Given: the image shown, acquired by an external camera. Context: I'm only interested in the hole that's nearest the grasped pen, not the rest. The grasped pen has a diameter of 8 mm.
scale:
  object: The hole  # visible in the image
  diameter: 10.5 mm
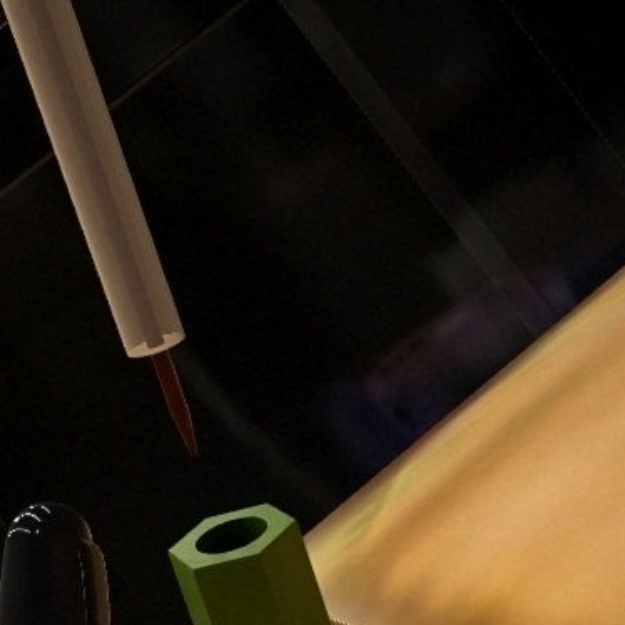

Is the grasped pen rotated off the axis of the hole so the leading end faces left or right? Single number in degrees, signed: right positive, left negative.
0
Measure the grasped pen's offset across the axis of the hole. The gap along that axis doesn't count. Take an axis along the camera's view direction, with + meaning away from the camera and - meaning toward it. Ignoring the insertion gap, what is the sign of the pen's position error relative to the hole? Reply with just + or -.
-
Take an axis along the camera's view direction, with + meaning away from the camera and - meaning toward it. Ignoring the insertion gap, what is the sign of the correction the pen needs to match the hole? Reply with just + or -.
+
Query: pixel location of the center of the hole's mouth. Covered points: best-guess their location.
[231, 535]
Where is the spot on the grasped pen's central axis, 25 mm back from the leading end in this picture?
[134, 281]
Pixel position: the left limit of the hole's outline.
[195, 547]
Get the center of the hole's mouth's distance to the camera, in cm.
20.6 cm
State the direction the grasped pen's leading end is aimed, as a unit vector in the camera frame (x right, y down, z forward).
[0.31, 0.91, 0.28]
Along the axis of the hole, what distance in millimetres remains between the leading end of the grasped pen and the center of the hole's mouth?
14.1 mm
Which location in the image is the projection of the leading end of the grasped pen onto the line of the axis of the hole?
[200, 444]
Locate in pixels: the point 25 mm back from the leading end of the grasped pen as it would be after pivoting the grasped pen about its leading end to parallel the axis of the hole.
[134, 281]
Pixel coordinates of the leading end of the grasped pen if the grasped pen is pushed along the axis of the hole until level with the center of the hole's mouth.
[226, 546]
